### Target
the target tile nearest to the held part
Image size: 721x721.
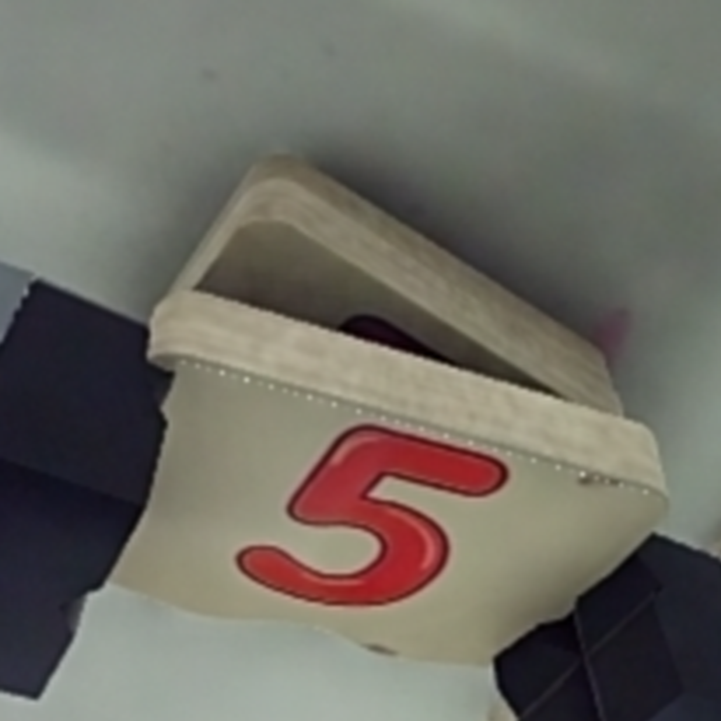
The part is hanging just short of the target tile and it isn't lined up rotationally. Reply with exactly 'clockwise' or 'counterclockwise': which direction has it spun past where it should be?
counterclockwise
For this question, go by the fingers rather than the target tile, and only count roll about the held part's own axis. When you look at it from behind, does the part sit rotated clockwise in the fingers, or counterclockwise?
counterclockwise
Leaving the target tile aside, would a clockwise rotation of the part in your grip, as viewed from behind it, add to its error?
No
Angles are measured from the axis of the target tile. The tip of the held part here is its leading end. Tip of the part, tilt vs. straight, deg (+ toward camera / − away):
6.8°
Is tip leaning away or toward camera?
toward
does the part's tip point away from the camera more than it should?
no
